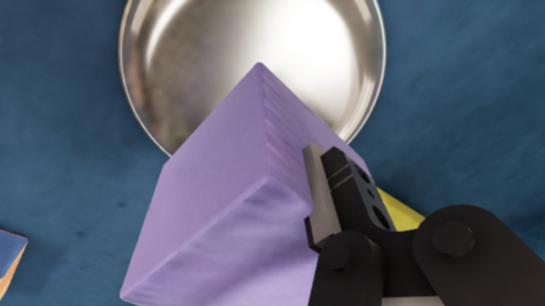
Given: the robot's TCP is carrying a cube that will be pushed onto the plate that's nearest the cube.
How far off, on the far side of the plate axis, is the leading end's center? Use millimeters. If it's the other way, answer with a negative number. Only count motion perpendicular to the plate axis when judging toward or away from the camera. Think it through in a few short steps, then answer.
Leading end at (263, 162), plate at (255, 99)
Gap along the axis ≈ 24.8 mm
Pushed straight on, it lands at (261, 135)
Its miss has a component of 36.7 px away from the camera
Scale that way ≈ 1.67 px/mm
Offset = 36.7 / 1.67 = 22.0 mm
Answer: 22.0

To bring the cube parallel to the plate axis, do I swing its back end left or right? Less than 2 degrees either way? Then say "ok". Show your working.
Leading end at (263, 162)
50 mm back along its center line: (269, 243)
If it were straight, that would be at (271, 242)
The difference has a component of 1.8 px left
At about 2.67 px/mm, that's 1.8 / 2.67 = 0.7 mm
Its back end leans asin(0.7 / 50) = 1° that way, so its leading end points right
Answer: ok

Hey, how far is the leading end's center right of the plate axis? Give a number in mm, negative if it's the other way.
1.6

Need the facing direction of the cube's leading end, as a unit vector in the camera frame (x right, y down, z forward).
[-0.03, -0.67, 0.74]
